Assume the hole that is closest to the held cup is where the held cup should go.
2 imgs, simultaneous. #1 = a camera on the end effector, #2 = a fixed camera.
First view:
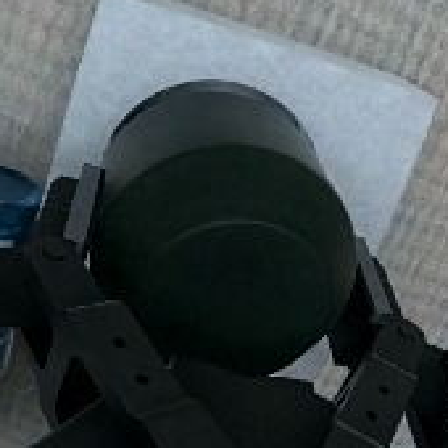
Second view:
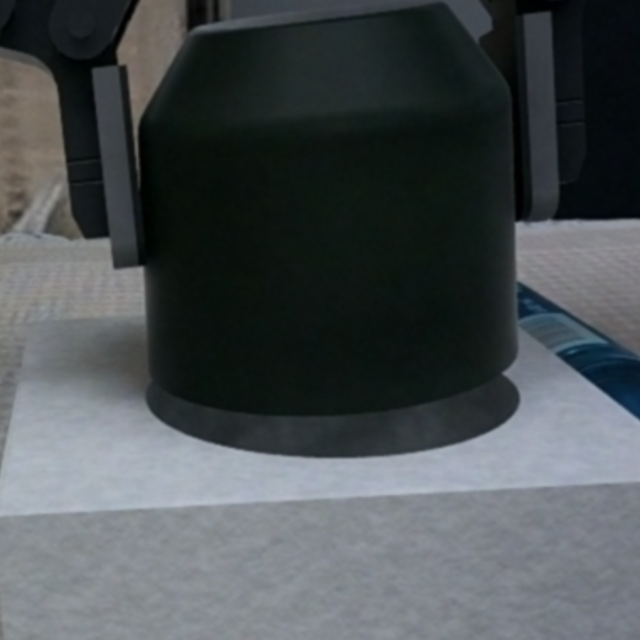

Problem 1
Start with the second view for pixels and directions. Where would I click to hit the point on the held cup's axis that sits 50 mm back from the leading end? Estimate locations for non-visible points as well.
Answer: x=318, y=104
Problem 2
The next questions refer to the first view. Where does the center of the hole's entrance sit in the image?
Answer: x=210, y=190
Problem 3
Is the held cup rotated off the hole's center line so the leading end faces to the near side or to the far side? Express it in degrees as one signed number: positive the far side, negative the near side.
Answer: -1
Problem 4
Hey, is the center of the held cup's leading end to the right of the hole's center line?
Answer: no
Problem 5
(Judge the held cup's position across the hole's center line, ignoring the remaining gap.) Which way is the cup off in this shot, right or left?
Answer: It's off to the left.
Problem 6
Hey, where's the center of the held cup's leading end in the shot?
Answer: x=209, y=202
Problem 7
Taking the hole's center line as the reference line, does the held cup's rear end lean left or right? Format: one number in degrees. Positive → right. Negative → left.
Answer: 3
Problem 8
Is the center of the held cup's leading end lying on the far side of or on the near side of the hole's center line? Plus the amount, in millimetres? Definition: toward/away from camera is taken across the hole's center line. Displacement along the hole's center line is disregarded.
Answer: far side, 1.3 mm
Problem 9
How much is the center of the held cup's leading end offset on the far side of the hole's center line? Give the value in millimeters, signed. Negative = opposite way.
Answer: 1.3
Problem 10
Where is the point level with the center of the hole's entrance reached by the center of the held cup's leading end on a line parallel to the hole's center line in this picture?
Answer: x=208, y=194
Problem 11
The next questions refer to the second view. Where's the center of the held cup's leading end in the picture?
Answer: x=327, y=350
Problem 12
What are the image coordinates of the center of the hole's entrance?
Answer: x=327, y=389
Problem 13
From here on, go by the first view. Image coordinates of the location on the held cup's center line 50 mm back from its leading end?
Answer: x=226, y=275
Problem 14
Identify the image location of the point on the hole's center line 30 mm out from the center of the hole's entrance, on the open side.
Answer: x=213, y=225
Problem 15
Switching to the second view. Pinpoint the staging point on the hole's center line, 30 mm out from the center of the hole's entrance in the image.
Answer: x=329, y=248
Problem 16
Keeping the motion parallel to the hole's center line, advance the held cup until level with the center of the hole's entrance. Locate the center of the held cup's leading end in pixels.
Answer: x=326, y=387
